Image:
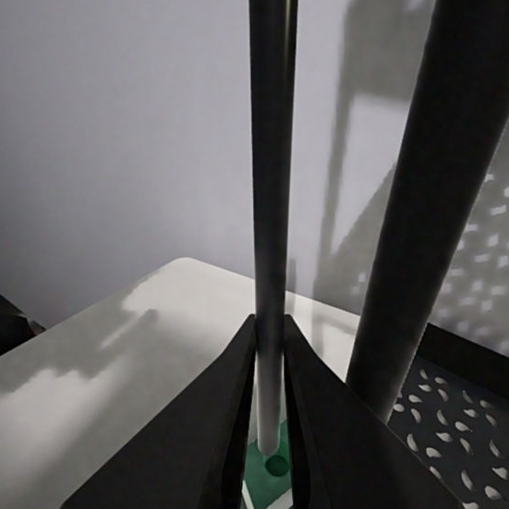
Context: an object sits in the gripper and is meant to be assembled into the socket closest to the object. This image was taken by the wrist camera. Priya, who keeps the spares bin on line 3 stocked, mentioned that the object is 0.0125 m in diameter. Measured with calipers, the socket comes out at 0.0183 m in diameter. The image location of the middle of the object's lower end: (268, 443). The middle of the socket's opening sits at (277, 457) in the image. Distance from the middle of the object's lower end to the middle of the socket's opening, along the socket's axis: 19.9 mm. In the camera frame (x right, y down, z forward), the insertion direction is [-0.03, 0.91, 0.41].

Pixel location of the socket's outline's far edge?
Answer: (278, 439)

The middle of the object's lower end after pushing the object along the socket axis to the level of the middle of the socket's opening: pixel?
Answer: (268, 460)

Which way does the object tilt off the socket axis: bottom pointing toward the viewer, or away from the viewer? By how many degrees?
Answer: 1° toward

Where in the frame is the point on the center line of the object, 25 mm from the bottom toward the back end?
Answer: (268, 417)

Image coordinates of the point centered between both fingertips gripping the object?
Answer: (270, 324)

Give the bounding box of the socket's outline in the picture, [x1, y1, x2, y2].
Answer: [263, 439, 292, 476]

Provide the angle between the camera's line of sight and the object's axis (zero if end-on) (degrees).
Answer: 25

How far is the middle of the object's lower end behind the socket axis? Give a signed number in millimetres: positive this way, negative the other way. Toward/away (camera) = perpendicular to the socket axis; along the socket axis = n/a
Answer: -1.9

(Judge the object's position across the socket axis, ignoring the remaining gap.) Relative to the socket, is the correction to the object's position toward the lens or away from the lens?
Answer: Away from the lens

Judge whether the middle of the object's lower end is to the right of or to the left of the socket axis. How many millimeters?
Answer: 5.9 mm left

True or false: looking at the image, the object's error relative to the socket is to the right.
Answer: False

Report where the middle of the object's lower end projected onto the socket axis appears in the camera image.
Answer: (278, 440)

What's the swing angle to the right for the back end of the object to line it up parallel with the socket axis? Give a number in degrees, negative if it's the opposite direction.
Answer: 1
